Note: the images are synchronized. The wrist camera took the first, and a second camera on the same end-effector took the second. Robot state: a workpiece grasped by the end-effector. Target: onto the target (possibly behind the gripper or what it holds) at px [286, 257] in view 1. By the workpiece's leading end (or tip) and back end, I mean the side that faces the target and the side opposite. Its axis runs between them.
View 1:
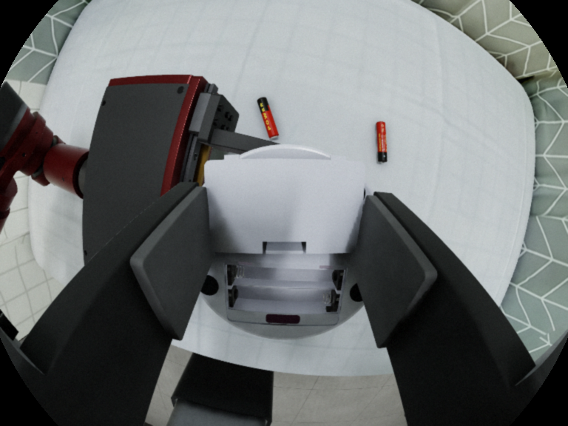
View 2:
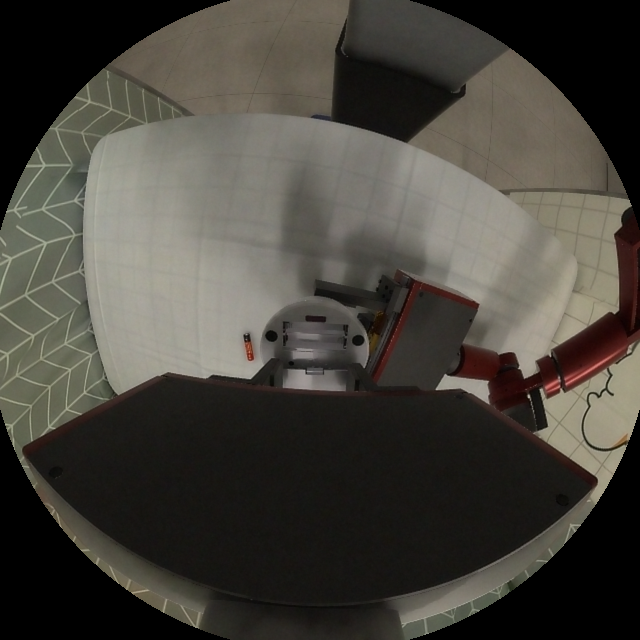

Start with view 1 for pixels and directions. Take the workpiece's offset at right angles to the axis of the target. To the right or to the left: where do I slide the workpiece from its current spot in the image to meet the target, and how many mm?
To the right, 0.6 mm
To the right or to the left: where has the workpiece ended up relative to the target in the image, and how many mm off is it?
To the left, 0.6 mm
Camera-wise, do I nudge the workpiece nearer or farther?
farther
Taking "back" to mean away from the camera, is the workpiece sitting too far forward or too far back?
too far forward
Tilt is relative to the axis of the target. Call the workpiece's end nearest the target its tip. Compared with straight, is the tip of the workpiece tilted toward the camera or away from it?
The tip is tilted 6.0° toward the camera.
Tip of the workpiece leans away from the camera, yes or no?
No
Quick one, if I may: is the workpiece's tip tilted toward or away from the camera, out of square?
Toward
